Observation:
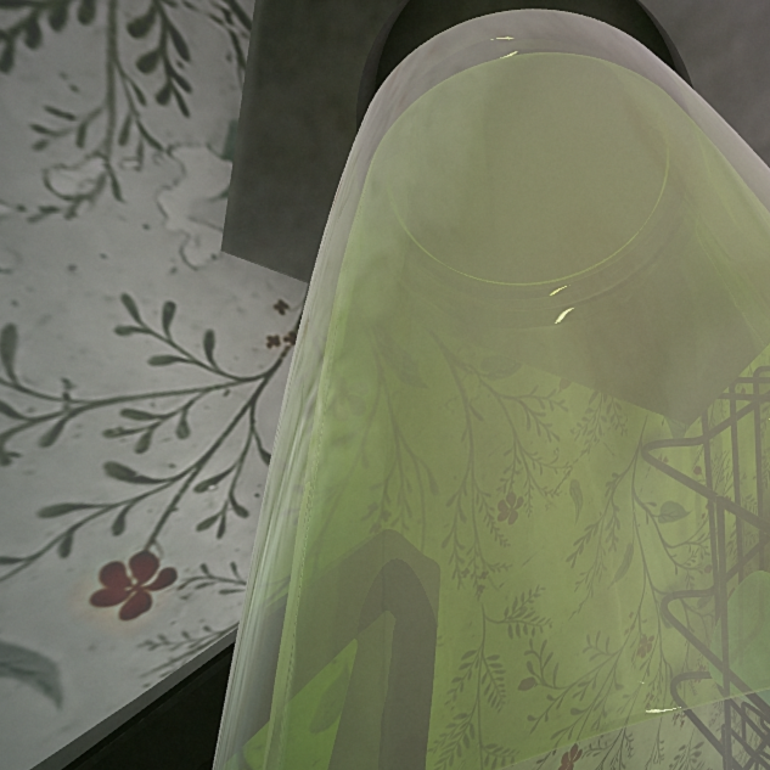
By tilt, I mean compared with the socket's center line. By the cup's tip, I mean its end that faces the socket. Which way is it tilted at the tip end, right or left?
left
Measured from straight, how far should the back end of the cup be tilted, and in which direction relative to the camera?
18°, toward the camera
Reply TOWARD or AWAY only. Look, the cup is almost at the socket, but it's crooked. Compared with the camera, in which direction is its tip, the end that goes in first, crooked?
TOWARD
